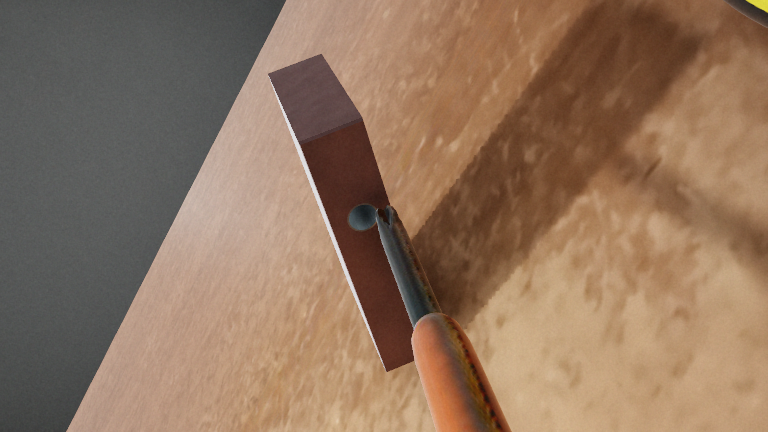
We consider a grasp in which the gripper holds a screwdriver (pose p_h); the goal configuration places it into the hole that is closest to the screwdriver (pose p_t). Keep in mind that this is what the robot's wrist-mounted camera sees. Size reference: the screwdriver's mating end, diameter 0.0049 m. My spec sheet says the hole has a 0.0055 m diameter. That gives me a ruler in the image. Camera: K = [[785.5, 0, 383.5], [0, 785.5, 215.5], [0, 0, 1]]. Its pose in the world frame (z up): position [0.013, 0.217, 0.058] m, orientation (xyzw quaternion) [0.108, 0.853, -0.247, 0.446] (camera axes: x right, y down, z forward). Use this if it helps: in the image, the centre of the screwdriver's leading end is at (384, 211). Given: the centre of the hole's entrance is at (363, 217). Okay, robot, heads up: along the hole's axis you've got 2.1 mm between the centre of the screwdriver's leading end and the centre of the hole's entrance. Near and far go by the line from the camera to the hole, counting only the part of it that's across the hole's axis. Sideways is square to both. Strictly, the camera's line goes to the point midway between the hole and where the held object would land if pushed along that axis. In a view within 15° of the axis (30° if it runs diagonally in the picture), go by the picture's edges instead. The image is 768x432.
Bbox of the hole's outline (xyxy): [349, 204, 376, 229]
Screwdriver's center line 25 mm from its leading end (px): (413, 285)
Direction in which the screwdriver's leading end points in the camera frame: [-0.19, -0.47, 0.86]
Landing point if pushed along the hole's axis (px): (381, 206)
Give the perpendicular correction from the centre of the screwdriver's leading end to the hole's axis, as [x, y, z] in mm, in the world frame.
[2.9, 1.8, 2.1]
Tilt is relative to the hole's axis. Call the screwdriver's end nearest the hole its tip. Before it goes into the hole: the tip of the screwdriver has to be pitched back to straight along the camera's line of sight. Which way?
Toward the lens
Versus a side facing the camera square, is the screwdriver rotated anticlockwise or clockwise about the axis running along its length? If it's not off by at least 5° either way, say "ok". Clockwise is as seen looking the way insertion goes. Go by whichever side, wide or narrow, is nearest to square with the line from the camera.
ok
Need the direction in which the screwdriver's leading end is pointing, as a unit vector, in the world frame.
[0.53, -0.84, -0.11]
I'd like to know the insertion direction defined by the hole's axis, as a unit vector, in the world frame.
[0.54, -0.84, 0.00]
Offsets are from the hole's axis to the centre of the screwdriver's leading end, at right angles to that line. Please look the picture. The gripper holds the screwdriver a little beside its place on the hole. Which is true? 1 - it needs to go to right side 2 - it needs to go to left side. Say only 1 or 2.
2
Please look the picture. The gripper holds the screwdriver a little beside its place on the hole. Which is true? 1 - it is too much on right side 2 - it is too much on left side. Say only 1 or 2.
1
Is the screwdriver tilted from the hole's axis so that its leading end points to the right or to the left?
Right
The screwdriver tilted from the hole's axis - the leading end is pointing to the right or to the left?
Right
